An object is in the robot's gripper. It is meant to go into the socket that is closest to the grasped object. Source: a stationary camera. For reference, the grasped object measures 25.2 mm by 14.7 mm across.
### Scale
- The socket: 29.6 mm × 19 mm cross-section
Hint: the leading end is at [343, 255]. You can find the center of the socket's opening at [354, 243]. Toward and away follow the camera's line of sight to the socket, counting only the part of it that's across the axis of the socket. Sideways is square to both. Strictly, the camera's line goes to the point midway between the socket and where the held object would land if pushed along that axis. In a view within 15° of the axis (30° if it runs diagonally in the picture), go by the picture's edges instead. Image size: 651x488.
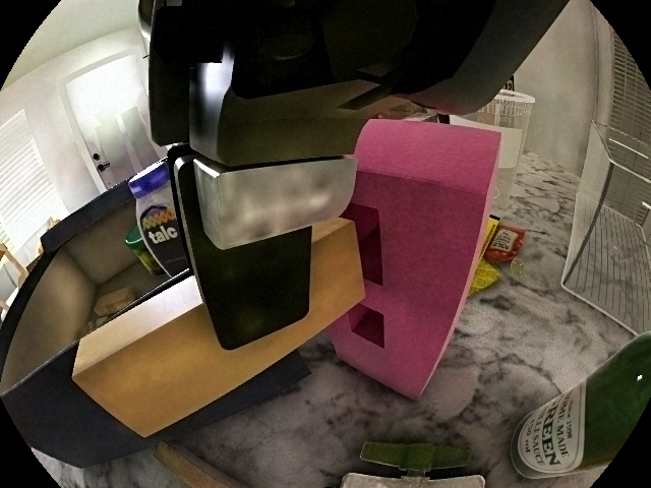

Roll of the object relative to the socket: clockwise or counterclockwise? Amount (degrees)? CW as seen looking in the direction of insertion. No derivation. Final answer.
Counterclockwise, 7.9 degrees

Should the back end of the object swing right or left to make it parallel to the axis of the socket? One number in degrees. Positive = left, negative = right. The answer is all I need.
-11.8

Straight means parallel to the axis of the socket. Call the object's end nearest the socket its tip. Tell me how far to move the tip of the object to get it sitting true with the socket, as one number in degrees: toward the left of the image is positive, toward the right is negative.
11.8°

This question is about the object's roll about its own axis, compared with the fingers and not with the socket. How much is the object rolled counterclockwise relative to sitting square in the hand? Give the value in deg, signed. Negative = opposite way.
9.2

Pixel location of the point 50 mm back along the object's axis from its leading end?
[185, 349]

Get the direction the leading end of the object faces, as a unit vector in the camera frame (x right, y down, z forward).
[0.76, -0.43, 0.49]

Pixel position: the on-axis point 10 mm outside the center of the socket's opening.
[334, 264]

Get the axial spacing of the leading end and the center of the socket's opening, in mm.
6 mm

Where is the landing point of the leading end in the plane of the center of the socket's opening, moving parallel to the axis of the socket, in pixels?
[354, 243]
